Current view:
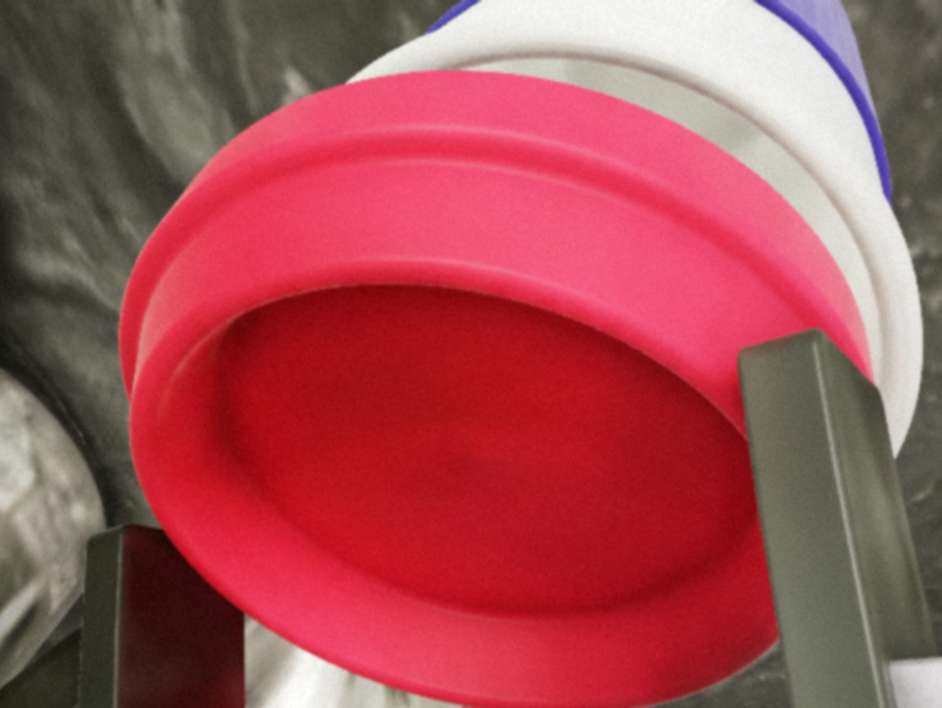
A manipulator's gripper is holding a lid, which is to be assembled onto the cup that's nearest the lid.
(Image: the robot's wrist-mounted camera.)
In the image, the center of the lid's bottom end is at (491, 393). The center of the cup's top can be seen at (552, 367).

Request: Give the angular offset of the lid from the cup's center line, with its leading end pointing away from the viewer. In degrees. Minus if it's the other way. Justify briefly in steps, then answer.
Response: If it were straight, the lid would be seen about 38° from end-on
It's seen about 46° from end-on
Its tail end leans 46 - 38 = 8° away from the viewer, so its leading end points toward the viewer
Final answer: -8
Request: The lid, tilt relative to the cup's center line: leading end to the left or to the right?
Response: Left
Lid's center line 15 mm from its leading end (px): (467, 482)
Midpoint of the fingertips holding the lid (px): (426, 384)
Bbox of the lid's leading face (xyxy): [157, 68, 870, 603]
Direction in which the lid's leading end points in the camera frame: [0.23, -0.69, 0.69]
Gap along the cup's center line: 8.7 mm
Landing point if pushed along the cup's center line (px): (508, 357)
